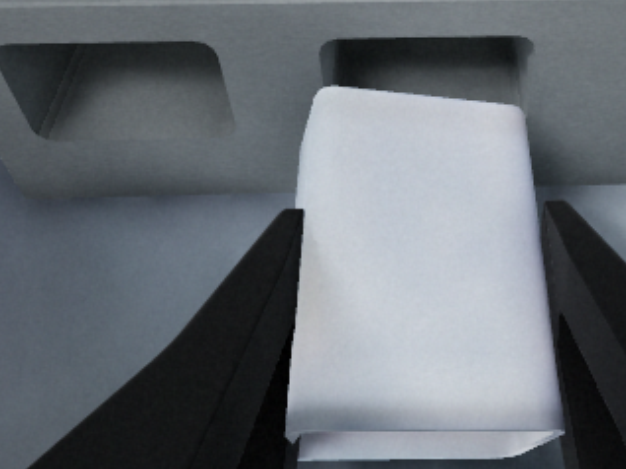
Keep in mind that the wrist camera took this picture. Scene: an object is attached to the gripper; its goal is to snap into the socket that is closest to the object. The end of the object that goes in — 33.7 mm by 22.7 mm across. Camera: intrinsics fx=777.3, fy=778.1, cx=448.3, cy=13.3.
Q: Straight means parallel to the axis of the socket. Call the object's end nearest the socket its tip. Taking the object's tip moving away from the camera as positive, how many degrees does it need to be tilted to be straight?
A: 11°
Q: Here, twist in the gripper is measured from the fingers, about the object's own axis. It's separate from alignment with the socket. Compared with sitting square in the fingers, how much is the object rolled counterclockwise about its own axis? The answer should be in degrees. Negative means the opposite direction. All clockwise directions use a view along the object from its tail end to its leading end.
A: -14
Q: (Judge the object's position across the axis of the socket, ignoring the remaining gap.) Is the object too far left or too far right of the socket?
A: left
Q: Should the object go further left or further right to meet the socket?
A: right
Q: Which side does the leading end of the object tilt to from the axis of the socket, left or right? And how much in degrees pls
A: 0°
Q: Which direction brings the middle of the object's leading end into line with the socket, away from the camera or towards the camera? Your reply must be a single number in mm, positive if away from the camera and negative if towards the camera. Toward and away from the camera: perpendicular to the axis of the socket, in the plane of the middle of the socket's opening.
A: 0
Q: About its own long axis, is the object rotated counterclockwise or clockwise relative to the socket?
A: clockwise
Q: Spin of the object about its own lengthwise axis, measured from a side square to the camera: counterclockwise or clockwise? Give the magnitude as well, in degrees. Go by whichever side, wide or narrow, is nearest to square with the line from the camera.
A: clockwise, 14°
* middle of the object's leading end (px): [410, 127]
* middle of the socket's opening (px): [427, 88]
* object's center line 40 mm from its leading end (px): [414, 396]
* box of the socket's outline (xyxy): [316, 35, 537, 135]
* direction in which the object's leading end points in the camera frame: [-0.04, -0.80, 0.60]
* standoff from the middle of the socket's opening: 8 mm
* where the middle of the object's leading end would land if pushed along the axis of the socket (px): [409, 90]
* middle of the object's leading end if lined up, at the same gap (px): [428, 125]
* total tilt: 11°
